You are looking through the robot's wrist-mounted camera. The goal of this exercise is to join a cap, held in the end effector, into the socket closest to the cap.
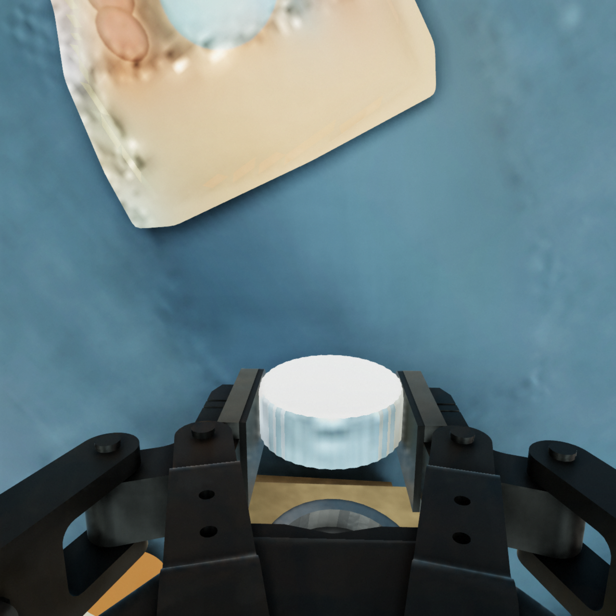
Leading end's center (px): (330, 428)
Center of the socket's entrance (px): (341, 570)
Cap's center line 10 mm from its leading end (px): (330, 395)
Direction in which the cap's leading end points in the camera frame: [0.00, 0.95, 0.31]
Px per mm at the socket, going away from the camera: 3.1
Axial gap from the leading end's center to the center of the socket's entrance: 40.0 mm
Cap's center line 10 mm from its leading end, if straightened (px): (335, 400)
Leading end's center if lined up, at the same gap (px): (363, 473)
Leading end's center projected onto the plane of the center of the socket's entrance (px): (314, 523)

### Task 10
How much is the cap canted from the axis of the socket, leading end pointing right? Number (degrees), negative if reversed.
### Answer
+8

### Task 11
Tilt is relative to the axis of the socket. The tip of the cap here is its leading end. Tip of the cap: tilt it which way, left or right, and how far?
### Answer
8° to the left

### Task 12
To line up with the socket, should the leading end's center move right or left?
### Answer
Right

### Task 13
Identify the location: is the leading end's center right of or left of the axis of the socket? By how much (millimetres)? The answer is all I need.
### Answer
Left, 10.7 mm

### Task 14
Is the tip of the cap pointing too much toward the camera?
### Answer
Yes

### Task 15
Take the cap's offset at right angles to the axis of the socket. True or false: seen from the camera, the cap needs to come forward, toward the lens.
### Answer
True

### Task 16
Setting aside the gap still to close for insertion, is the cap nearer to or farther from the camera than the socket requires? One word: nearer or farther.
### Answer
farther
